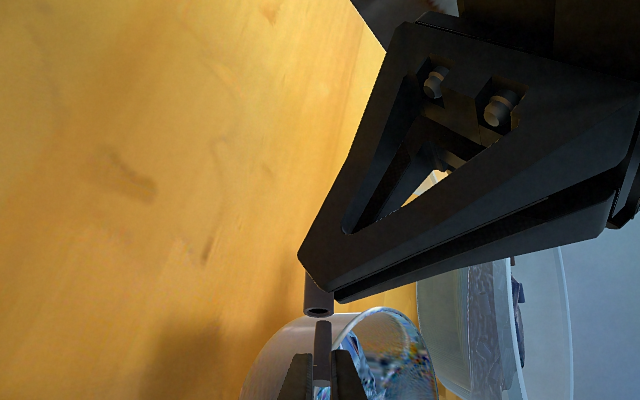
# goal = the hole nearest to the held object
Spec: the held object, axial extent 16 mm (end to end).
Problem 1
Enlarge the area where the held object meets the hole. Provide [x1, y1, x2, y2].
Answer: [260, 280, 380, 400]
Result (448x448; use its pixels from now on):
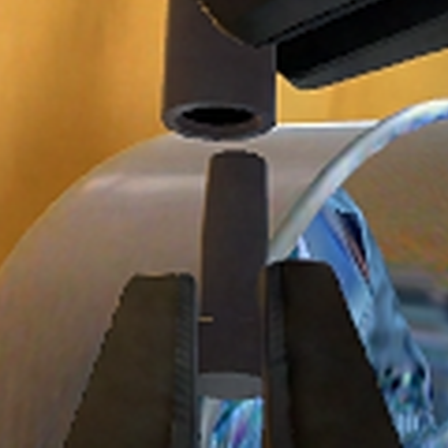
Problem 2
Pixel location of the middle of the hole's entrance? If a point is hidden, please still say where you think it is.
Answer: (218, 121)
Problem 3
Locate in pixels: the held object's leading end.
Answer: (237, 162)
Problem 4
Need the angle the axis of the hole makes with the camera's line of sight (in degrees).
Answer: 70 degrees
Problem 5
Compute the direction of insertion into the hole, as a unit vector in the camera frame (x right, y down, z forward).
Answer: [0.05, -0.79, 0.61]
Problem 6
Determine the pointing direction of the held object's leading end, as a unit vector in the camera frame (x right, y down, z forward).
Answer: [0.05, -0.74, 0.67]
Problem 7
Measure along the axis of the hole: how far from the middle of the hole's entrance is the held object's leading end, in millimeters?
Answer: 1 mm
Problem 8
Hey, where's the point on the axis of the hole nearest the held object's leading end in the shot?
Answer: (218, 133)
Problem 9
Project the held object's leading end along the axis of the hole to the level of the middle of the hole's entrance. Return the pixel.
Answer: (238, 150)
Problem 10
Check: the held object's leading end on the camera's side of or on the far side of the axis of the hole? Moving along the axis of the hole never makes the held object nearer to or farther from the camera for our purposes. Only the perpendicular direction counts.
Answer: Far side
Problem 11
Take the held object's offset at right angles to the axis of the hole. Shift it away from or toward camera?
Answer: Toward
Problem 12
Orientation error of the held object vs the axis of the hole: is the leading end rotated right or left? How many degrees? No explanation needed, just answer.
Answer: 0 degrees
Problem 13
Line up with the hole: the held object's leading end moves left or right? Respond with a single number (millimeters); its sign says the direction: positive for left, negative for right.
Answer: 2
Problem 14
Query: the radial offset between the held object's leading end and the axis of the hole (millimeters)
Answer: 6 mm
